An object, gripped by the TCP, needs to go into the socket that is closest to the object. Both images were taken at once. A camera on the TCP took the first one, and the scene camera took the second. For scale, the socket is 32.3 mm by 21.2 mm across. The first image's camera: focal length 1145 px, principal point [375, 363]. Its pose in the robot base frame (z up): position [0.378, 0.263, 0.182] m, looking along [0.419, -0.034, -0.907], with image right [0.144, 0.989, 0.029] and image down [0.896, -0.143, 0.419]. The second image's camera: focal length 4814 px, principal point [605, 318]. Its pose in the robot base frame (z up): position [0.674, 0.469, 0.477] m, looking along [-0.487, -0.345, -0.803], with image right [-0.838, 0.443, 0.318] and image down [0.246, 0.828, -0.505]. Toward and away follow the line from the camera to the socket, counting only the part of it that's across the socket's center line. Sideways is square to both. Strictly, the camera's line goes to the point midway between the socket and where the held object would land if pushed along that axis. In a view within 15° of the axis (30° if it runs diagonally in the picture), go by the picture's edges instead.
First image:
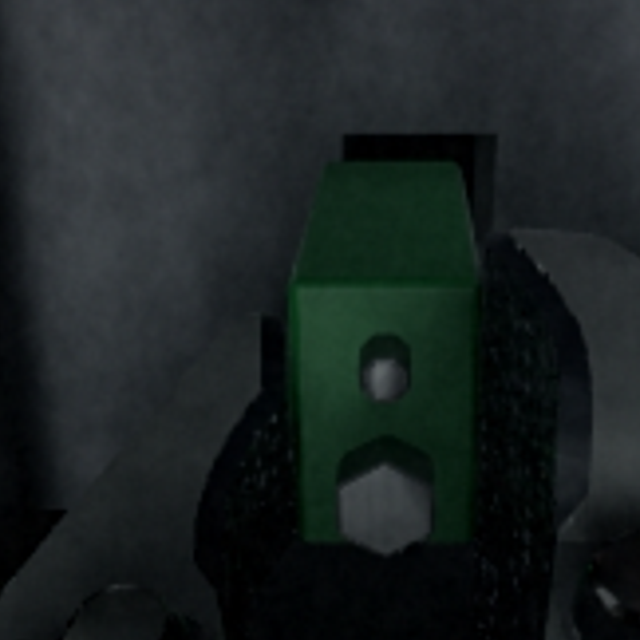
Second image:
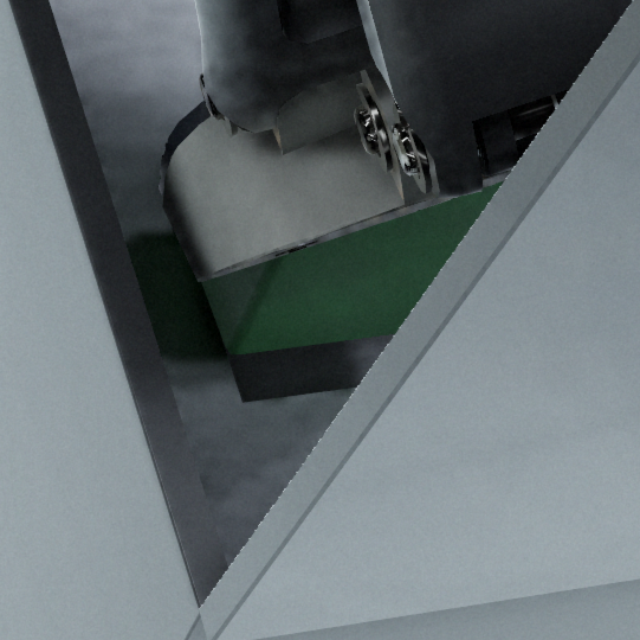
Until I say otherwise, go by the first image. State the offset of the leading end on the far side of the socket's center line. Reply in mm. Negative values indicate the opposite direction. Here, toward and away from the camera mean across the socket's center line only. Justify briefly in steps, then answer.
The first image: leading end at [391, 264], socket at [416, 246]
The second image: leading end at [321, 276], socket at [346, 305]
Let g be the gap along the axis, d the offset away from the first image's camera, and s the offset to the right in the first image
s ≈ -3.9 mm
In the first image it looks 1.8 mm out along the axis: 0.33 g + 0.94 d + 0.03 s = 1.8
In the second image it looks 1.5 mm out along the axis: 0.58 g - 0.63 d - 0.52 s = 1.5
Solving: g = 0.9 mm, d = 1.7 mm
Answer: 1.7
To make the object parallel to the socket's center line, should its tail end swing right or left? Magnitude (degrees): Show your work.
Leading end at [391, 264]
50 mm back along its center line: [385, 421]
If it were straight, that would be at [412, 432]
The difference has a component of 24.2 px left
At about 9.9 px/mm, that's 24.2 / 9.9 = 2.4 mm
Its tail end leans asin(2.4 / 50) = 3° that way, so its leading end points right
Answer: 3 degrees right
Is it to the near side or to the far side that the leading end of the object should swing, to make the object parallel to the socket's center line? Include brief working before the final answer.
If it were straight, the object would be seen about 20° from end-on
It's seen about 18° from end-on
Its tail end leans 20 - 18 = 2° to the near side, so its leading end points to the far side
Answer: near side
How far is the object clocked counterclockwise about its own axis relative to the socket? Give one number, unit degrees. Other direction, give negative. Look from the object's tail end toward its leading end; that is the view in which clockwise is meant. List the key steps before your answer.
Across its leading end, its midline runs from [324, 264] to [459, 264]
Matched to the socket, that would run from [324, 263] to [459, 265]
So it's rolled about 1° counterclockwise
Answer: 1
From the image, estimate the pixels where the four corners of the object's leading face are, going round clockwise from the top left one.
[321, 159], [461, 158], [457, 362], [327, 362]
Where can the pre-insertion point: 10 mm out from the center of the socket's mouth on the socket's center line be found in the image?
[421, 270]
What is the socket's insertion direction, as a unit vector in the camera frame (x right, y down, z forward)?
[-0.03, -0.42, 0.91]
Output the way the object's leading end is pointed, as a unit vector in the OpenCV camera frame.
[0.02, -0.40, 0.92]
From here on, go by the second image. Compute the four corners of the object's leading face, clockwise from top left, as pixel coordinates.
[174, 222], [412, 194], [466, 329], [225, 362]
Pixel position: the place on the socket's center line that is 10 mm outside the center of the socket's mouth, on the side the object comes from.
[371, 260]
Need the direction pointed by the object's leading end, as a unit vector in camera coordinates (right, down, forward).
[-0.32, 0.55, 0.77]
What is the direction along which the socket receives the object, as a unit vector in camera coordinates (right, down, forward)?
[-0.32, 0.50, 0.80]
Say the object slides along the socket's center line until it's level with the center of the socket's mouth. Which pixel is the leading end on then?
[318, 281]
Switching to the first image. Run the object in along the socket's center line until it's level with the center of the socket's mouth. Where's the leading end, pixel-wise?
[391, 261]
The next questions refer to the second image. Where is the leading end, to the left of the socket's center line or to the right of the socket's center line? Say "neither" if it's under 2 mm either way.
left
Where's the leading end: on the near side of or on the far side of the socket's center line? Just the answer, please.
far side
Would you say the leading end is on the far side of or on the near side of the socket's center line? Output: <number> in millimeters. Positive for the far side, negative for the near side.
1.1
